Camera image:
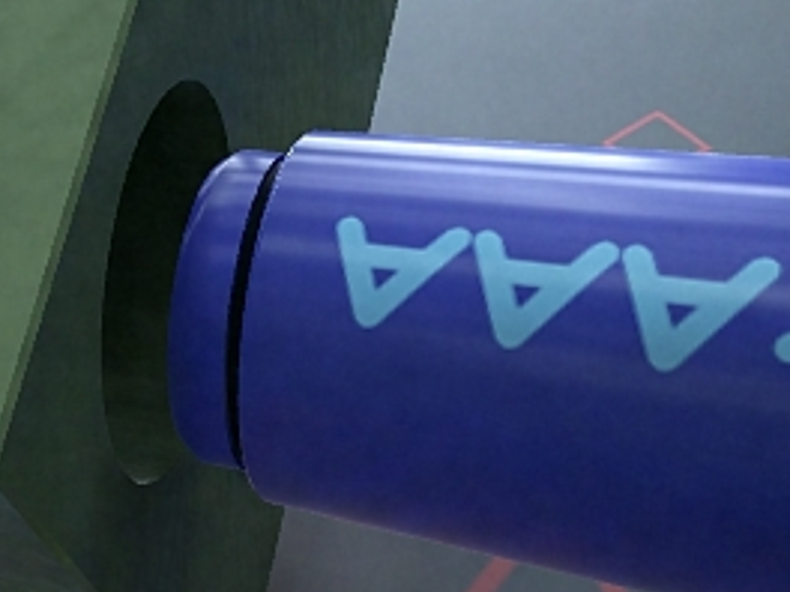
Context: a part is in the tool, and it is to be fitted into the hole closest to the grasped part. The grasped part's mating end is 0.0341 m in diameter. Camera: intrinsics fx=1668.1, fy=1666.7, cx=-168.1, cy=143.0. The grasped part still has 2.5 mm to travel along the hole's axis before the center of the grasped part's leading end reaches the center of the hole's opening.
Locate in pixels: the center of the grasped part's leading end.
(203, 302)
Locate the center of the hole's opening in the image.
(173, 281)
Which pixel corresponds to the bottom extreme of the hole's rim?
(148, 483)
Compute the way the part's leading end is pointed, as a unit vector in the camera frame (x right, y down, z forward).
[-0.87, -0.10, 0.48]
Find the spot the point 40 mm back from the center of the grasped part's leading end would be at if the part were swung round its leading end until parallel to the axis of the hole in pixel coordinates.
(711, 374)
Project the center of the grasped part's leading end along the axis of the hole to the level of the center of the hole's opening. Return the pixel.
(176, 298)
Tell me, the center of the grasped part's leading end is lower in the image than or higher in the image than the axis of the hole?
Lower
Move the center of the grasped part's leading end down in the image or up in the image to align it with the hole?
Up
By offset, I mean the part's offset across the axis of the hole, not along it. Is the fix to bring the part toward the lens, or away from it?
Toward the lens, 1.3 mm.
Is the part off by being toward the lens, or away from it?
Away from the lens, 1.3 mm.
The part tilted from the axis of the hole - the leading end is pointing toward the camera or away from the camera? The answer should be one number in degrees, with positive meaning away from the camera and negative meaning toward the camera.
-0.3
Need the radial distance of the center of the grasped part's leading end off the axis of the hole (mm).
2.0 mm
